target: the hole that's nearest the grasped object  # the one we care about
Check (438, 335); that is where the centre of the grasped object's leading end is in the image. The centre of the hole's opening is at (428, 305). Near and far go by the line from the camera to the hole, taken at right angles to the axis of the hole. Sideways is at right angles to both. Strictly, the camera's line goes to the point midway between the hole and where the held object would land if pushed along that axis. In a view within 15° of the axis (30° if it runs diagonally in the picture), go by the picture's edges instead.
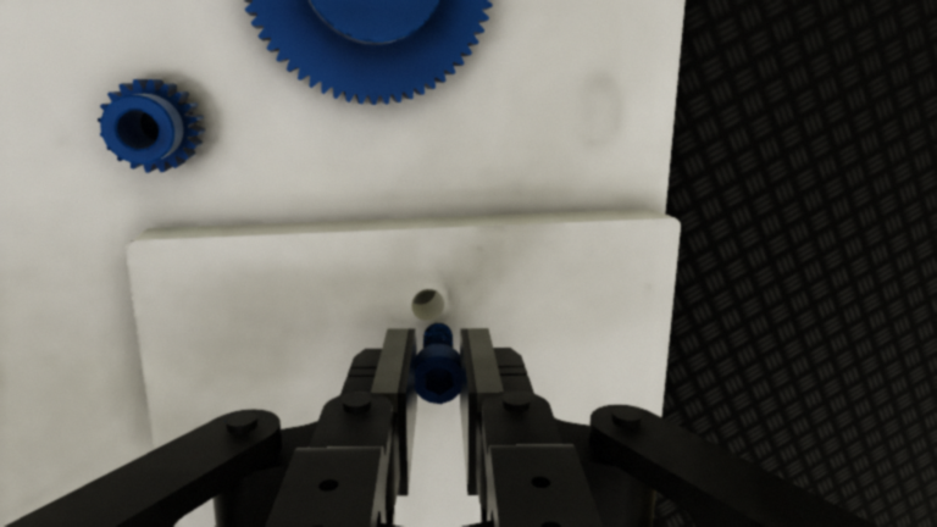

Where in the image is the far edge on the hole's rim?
(434, 318)
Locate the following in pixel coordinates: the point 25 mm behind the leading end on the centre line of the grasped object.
(438, 375)
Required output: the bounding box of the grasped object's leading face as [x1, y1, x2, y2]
[423, 322, 452, 348]
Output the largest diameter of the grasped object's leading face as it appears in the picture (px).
29 px
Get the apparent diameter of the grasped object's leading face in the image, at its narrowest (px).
27 px
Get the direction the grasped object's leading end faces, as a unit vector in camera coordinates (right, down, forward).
[-0.05, -0.27, 0.96]
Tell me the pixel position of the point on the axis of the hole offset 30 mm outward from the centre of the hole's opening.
(448, 347)
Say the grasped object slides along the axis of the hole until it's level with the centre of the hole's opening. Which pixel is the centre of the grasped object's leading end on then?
(435, 330)
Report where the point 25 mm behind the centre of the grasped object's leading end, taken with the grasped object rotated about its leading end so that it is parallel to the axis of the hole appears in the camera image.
(456, 374)
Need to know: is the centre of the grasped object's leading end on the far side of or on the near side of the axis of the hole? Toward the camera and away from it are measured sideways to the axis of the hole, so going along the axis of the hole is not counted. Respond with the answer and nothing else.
far side
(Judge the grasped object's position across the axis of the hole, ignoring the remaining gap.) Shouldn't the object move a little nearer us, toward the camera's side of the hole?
Yes
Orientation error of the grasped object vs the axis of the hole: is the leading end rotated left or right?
right
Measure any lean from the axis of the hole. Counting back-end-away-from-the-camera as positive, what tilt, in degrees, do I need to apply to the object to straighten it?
4 degrees
